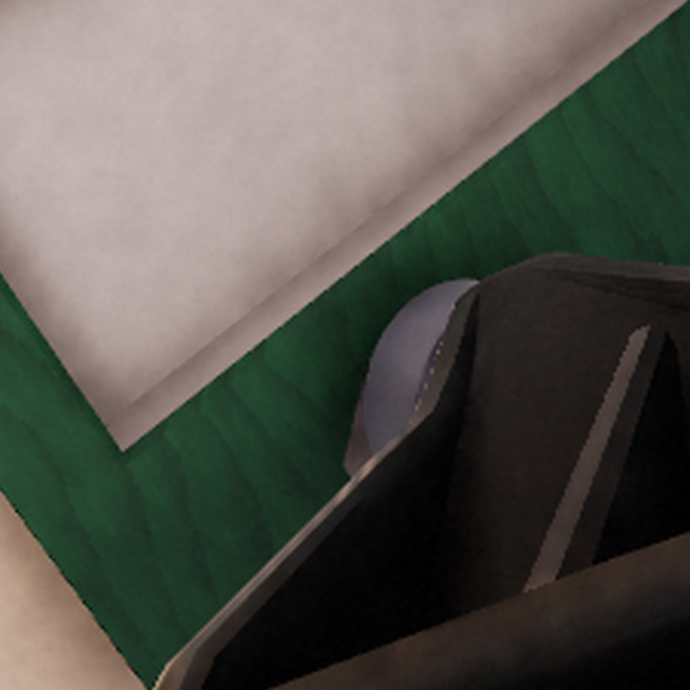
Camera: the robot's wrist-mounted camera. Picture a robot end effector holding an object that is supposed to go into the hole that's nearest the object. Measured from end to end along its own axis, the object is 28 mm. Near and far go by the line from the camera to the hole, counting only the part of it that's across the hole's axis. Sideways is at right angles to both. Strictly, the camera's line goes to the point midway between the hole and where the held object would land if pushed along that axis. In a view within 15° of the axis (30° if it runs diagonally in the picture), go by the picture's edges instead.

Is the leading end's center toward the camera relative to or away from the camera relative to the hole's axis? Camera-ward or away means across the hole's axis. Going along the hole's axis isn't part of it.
Toward

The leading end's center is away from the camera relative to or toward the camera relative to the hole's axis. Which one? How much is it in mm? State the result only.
5.1 mm toward

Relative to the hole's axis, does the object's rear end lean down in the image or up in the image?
Up

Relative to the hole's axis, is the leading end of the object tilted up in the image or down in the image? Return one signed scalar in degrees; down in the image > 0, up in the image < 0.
+7

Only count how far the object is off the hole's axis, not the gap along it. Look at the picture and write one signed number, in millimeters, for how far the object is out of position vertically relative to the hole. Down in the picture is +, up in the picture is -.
-3.0 mm
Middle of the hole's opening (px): (459, 421)
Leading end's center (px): (452, 387)
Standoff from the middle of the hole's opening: 2.2 mm
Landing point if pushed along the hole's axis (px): (442, 382)
